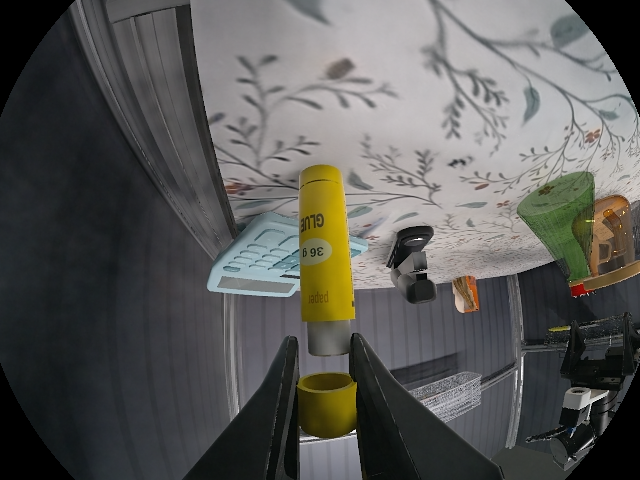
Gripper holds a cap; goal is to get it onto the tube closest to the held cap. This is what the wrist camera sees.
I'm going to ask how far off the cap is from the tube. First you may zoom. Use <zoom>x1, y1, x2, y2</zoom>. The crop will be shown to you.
<zoom>260, 320, 370, 430</zoom>
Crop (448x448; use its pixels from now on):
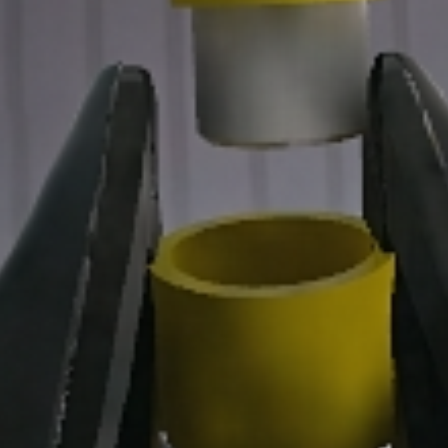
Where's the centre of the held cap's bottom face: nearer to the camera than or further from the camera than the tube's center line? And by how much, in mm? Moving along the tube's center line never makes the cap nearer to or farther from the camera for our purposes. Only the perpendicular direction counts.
Unclear from this view: somewhere between 18 mm nearer and 4 mm nearer. I'd look again from closer, or from another side.
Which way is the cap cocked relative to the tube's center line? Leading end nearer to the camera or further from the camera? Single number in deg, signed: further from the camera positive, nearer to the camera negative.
-5
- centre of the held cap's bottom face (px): (271, 249)
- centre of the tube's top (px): (285, 135)
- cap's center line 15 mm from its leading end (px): (279, 370)
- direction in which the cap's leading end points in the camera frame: [-0.06, -0.97, 0.23]
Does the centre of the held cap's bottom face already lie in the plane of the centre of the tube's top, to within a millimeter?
no
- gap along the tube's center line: 11 mm
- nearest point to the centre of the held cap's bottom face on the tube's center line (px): (290, 227)
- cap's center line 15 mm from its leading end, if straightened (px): (278, 376)
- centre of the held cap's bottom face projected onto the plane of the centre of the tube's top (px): (266, 149)
